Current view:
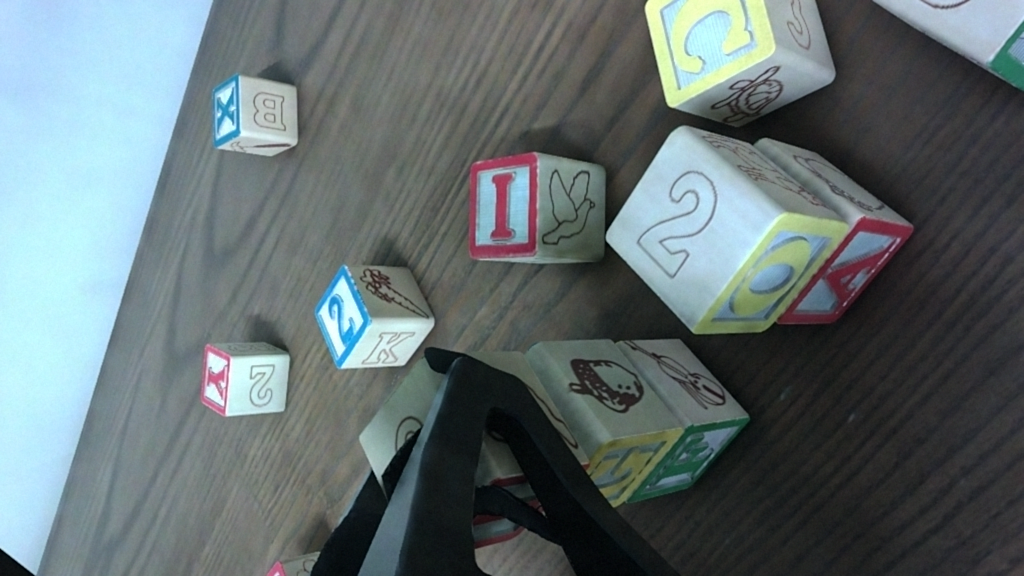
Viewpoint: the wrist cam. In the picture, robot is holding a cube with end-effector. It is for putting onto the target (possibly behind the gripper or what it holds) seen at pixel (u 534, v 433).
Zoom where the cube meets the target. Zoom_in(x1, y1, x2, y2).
zoom_in(380, 170, 750, 540)
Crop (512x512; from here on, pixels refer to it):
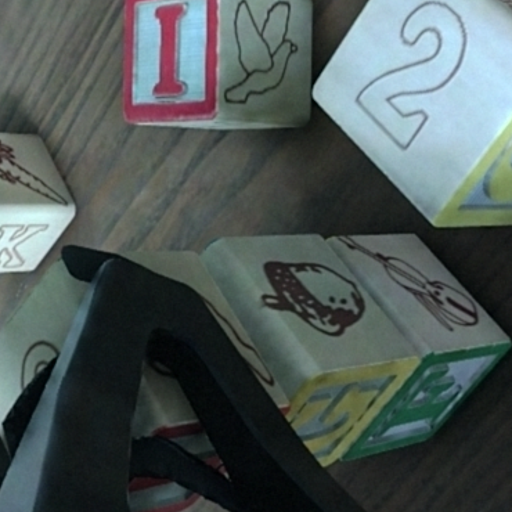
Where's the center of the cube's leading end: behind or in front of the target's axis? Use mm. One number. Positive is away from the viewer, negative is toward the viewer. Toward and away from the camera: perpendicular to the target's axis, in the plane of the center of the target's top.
-1.7
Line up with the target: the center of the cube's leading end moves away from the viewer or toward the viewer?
away
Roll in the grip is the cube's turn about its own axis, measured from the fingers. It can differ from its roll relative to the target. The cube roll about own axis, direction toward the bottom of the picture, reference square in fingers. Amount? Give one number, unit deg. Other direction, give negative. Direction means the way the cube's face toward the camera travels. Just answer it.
-1
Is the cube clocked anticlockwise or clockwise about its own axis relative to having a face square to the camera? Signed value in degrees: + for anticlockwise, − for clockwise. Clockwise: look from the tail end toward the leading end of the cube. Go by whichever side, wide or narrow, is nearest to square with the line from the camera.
30
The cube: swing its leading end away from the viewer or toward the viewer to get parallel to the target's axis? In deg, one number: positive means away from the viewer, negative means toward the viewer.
-4
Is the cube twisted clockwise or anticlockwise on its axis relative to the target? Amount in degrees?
5° clockwise
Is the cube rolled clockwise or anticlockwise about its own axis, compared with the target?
clockwise
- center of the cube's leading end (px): (194, 380)
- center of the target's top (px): (214, 365)
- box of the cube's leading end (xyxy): [106, 250, 298, 510]
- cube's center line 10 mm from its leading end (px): (150, 386)
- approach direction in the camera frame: [0.73, 0.02, 0.69]
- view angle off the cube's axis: 43°
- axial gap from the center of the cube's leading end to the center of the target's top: 6.6 mm
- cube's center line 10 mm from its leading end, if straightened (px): (148, 387)
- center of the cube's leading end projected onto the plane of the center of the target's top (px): (223, 375)
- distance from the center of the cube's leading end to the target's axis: 2.6 mm
